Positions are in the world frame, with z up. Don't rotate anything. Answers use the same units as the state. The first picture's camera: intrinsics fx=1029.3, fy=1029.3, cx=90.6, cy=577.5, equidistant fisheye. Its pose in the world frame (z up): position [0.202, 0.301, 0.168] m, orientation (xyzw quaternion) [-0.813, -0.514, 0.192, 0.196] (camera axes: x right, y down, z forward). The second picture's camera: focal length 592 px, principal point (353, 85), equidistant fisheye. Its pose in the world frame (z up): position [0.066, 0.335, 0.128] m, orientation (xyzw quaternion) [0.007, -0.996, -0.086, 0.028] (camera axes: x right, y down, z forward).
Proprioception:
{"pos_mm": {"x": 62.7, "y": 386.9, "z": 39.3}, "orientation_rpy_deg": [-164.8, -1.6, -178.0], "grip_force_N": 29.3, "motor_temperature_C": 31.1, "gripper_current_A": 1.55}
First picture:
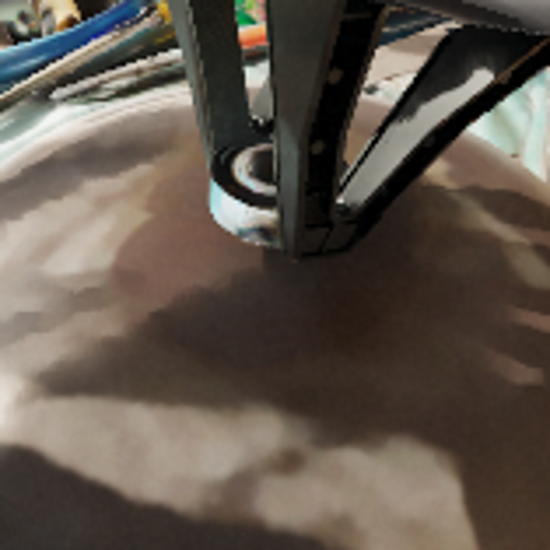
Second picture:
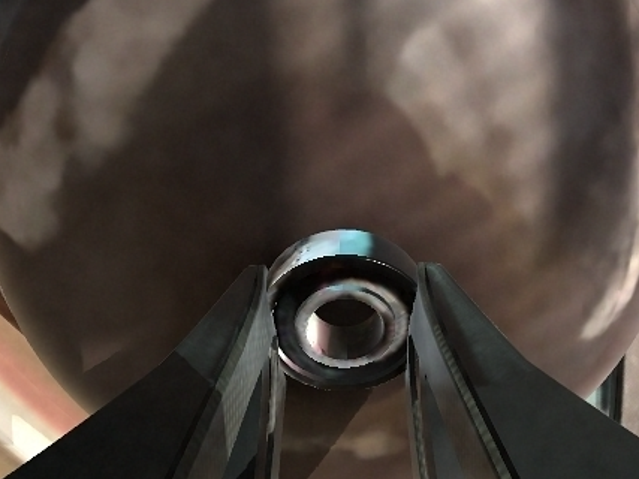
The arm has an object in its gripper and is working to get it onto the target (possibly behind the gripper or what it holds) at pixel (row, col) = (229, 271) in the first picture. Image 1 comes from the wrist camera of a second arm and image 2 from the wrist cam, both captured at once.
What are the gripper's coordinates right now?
{"x": 62.7, "y": 386.9, "z": 39.3}
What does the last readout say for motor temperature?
31.1 C
